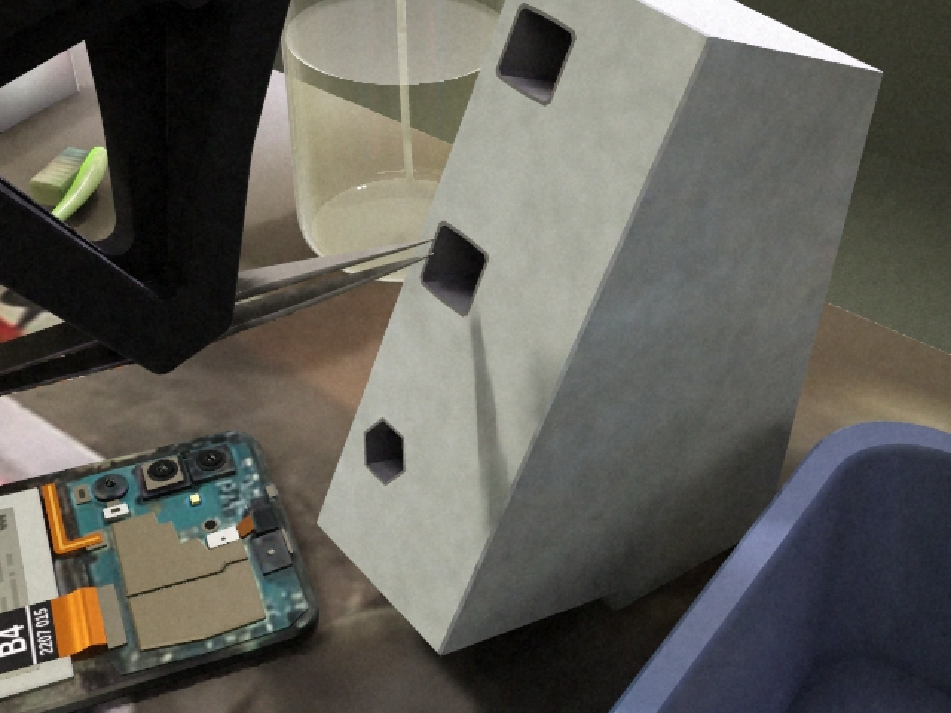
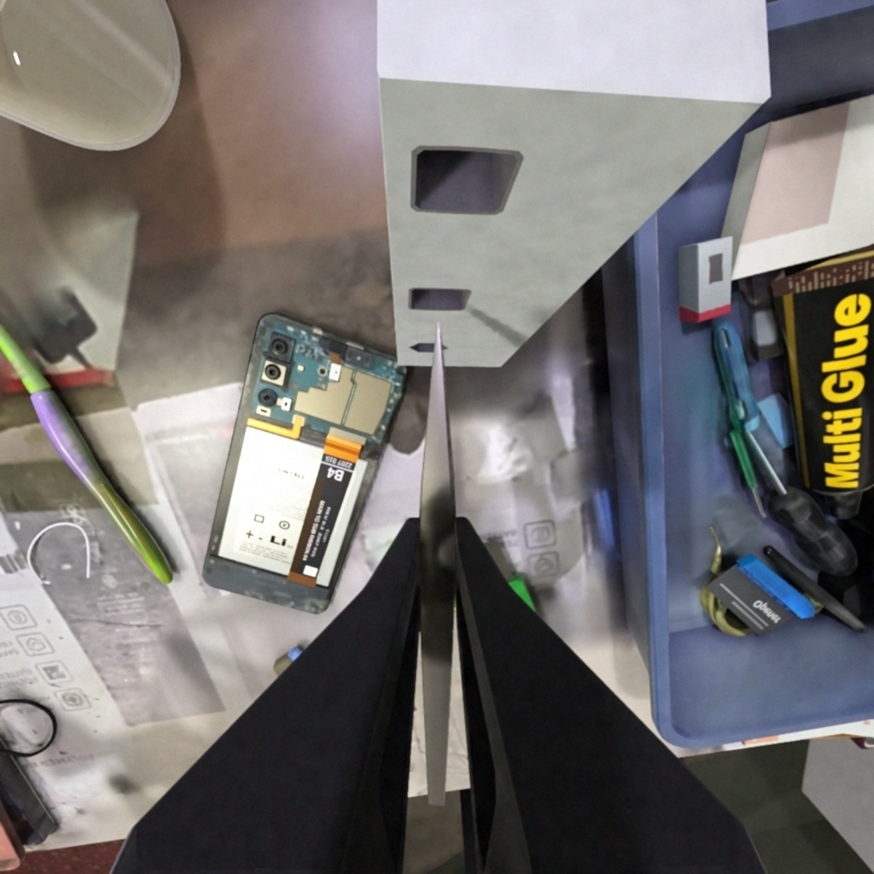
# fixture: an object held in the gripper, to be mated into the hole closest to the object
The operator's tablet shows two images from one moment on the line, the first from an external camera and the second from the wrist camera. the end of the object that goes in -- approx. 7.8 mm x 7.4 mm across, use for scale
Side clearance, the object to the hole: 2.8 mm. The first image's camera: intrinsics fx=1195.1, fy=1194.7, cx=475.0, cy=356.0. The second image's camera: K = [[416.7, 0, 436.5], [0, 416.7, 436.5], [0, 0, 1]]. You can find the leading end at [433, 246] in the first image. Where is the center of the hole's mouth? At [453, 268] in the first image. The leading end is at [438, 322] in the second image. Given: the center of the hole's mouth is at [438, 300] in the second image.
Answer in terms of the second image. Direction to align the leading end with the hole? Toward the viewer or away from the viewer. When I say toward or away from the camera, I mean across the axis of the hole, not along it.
Away

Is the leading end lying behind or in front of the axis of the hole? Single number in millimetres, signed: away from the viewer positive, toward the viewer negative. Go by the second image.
-4.7

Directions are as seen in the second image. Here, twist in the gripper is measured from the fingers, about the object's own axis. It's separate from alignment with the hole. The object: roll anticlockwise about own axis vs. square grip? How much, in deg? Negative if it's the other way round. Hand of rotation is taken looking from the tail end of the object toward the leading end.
+7.2

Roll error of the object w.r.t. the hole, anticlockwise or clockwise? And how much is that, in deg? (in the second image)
11.7° anticlockwise

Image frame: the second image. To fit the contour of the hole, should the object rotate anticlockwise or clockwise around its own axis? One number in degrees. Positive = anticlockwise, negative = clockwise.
-11.7

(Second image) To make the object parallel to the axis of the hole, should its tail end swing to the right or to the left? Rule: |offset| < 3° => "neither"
neither

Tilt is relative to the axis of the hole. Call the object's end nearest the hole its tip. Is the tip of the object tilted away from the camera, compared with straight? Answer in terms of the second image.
No

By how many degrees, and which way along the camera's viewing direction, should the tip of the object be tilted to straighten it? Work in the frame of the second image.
13.2° away from the camera
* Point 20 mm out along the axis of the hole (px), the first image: [375, 271]
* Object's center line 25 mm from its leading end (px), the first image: [323, 278]
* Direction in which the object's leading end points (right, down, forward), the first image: [0.74, -0.27, 0.61]
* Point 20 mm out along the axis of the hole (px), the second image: [438, 379]
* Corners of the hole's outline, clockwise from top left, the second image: [411, 288], [469, 290], [461, 310], [410, 309]
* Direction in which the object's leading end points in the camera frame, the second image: [0.00, -0.99, -0.17]
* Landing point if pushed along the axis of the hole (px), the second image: [438, 292]
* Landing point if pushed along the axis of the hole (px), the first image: [460, 246]

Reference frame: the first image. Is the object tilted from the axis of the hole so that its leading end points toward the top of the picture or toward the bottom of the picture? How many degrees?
11.7° up

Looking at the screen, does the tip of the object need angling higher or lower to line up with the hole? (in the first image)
Lower

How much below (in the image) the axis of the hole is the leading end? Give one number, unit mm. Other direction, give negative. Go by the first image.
-4.3

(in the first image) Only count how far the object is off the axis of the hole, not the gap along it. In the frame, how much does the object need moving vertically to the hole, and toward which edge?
4.3 mm, toward the bottom edge

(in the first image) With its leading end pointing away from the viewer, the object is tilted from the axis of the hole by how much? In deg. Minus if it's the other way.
-6.2

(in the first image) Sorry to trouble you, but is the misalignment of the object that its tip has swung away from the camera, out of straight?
No
